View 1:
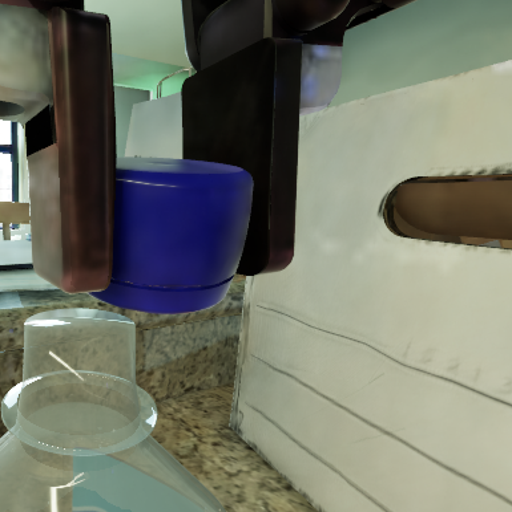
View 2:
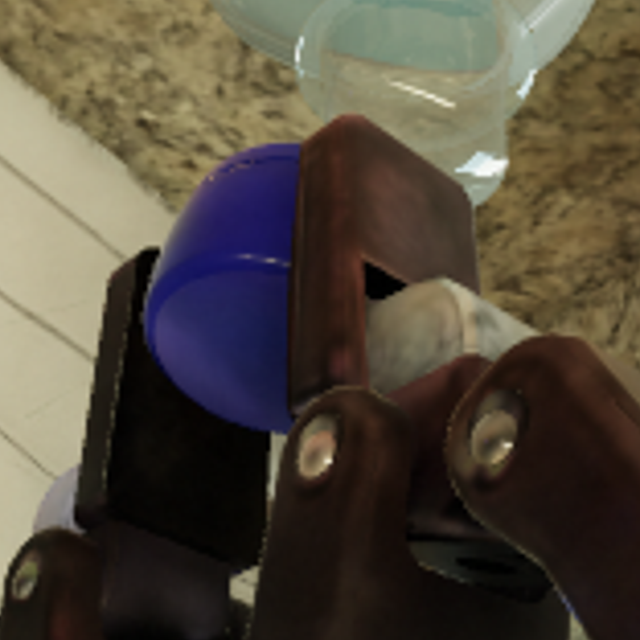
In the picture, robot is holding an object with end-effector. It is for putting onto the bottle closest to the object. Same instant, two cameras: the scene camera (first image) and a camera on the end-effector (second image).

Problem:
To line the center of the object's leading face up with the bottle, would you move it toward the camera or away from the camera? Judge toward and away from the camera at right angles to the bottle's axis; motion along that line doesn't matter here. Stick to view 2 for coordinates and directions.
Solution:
toward
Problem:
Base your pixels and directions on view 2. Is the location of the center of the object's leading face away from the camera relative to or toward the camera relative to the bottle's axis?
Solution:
away
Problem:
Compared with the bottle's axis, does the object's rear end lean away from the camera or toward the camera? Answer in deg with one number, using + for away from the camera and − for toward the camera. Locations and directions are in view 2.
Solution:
-9.6
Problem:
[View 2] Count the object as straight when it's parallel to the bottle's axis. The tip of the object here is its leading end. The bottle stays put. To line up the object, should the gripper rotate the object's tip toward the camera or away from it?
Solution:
Rotate the tip 9.6° toward the camera.
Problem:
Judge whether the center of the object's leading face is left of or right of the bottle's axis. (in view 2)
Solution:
left
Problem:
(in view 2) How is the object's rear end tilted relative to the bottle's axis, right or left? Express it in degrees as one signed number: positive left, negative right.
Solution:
7.1
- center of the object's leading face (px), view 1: [146, 281]
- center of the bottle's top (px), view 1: [79, 322]
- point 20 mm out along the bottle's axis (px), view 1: [80, 225]
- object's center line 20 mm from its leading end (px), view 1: [160, 174]
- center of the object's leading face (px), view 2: [306, 231]
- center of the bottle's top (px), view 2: [415, 166]
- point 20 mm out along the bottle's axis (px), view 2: [414, 292]
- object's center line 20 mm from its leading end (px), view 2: [271, 346]
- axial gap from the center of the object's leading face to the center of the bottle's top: 9.6 mm
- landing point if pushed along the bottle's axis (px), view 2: [311, 174]
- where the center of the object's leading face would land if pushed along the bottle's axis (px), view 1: [144, 328]
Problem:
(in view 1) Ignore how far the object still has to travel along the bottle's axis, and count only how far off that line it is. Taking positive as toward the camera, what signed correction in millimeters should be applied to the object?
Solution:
-2.4 mm
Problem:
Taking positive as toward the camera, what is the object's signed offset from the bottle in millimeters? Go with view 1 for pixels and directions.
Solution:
+2.4 mm
